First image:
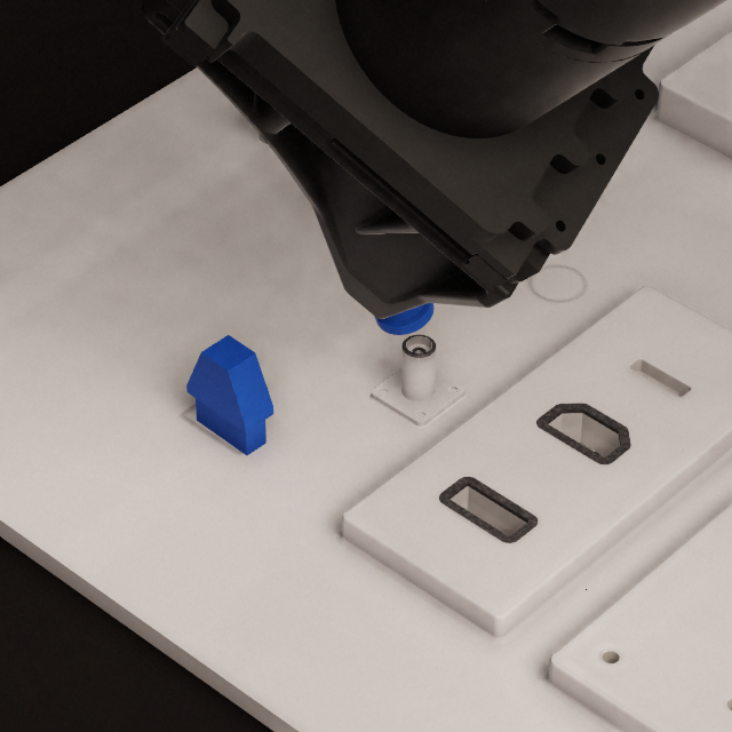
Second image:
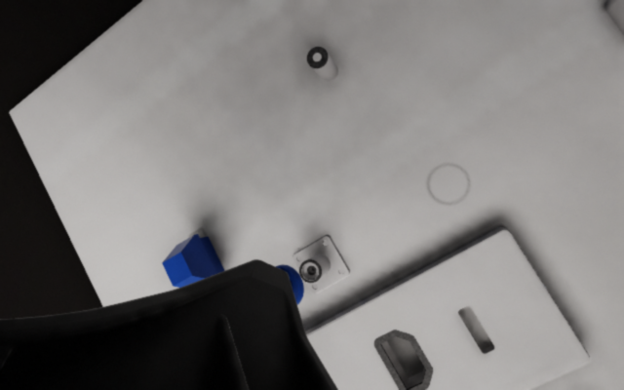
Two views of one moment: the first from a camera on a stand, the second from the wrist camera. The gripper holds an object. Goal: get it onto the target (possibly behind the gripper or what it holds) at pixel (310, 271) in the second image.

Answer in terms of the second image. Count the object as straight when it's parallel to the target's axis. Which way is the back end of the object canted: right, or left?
It's canted left.
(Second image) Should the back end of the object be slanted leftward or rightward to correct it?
It should be slanted rightward.
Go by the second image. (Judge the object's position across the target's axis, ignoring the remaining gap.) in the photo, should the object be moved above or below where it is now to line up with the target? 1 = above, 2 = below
1
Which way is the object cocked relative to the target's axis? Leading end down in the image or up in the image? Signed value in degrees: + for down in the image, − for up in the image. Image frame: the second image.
-3
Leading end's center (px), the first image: [405, 313]
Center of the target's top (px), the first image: [419, 344]
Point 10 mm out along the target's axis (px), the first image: [419, 314]
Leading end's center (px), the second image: [285, 286]
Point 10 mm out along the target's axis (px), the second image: [302, 276]
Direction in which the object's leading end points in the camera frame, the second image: [0.50, -0.06, 0.86]
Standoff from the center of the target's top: 1.35 cm
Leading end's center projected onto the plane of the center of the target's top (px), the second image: [297, 278]
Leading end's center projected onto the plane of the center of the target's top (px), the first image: [404, 355]
